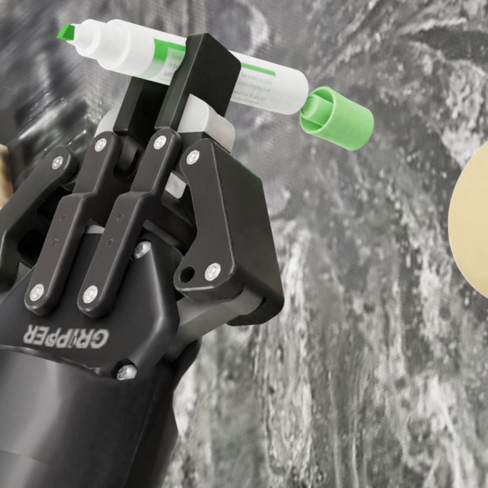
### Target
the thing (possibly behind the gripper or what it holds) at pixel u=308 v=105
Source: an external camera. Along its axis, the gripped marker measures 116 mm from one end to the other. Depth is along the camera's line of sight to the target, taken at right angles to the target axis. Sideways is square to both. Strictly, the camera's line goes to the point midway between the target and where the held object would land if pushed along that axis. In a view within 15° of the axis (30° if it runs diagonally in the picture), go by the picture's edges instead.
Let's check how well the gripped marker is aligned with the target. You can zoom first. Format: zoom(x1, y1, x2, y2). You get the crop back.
zoom(230, 30, 350, 150)
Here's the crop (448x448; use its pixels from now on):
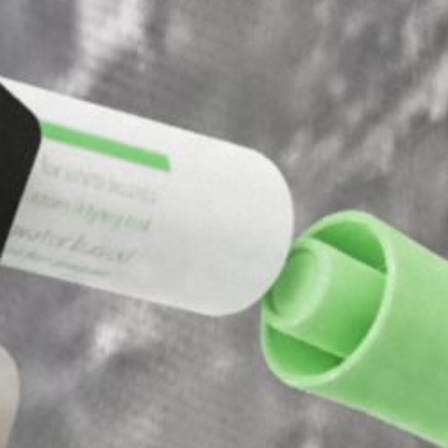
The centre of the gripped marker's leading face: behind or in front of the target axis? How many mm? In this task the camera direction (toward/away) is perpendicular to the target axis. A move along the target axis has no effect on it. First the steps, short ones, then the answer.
Leading end at [231, 232], target at [292, 282]
Gap along the axis ≈ 4.3 mm
Pushed straight on, it lands at [261, 247]
Its miss has a component of 42.4 px away from the viewer
Scale that way ≈ 6.35 px/mm
Offset = 42.4 / 6.35 = 6.7 mm
Final answer: Behind, 6.7 mm
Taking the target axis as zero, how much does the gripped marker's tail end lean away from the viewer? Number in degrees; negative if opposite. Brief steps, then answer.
Leading end at [231, 232]
20 mm back along its center line: [98, 197]
If it were straight, that would be at [84, 164]
The difference has a component of 22.5 px toward the viewer
At about 6.24 px/mm, that's 22.5 / 6.24 = 3.6 mm
Its tail end leans asin(3.6 / 20) = 10° that way, so its leading end points away from the viewer
Final answer: -10
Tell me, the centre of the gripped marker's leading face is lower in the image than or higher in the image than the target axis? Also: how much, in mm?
Higher, 1.9 mm
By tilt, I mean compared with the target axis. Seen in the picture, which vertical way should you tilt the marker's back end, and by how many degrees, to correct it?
Up, 7°
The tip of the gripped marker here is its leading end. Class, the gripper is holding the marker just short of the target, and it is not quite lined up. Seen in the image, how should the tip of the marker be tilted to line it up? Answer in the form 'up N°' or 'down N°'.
down 7°
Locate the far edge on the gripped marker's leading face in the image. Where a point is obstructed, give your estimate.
[172, 207]
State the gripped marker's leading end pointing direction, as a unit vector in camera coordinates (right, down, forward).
[0.66, 0.10, 0.74]
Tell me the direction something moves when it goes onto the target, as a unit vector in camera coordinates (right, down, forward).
[0.73, 0.27, 0.63]
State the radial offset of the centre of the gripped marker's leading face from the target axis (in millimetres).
6.9 mm
